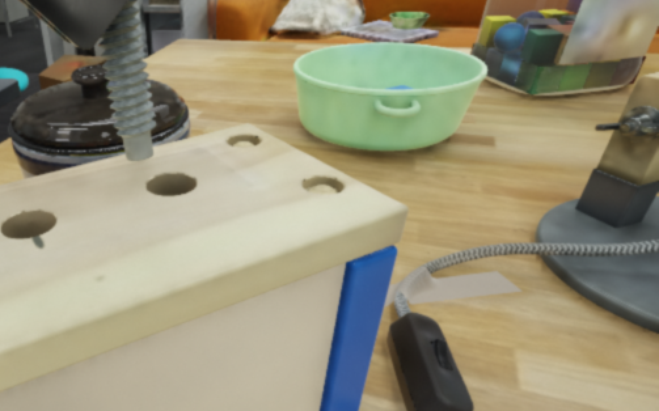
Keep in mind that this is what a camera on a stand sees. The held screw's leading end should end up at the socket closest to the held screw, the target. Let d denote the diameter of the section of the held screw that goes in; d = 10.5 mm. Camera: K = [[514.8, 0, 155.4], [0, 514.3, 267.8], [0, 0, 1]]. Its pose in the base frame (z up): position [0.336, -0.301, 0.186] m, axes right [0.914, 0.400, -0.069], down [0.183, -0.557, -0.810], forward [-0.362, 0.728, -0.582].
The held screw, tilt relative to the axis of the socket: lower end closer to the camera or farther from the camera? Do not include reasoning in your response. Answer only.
Closer
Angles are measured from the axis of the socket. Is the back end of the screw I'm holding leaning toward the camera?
No.
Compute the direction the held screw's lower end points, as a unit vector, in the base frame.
[0.12, -0.08, -0.99]
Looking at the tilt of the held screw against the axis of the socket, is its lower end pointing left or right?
Right
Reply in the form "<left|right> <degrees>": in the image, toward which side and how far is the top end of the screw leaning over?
left 4.4
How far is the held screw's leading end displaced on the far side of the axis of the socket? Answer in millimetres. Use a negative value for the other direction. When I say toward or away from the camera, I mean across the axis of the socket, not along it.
0.5
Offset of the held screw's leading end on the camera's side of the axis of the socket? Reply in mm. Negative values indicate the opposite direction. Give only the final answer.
-0.5
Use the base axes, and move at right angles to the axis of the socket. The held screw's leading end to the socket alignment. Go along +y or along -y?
+y
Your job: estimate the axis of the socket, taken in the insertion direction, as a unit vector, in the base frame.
[0.00, 0.00, -1.00]
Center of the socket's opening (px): (171, 183)
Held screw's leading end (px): (140, 157)
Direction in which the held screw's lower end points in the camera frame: [0.15, 0.87, 0.47]
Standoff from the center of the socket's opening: 8.2 mm
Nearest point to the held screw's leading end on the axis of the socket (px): (169, 155)
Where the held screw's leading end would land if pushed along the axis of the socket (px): (142, 184)
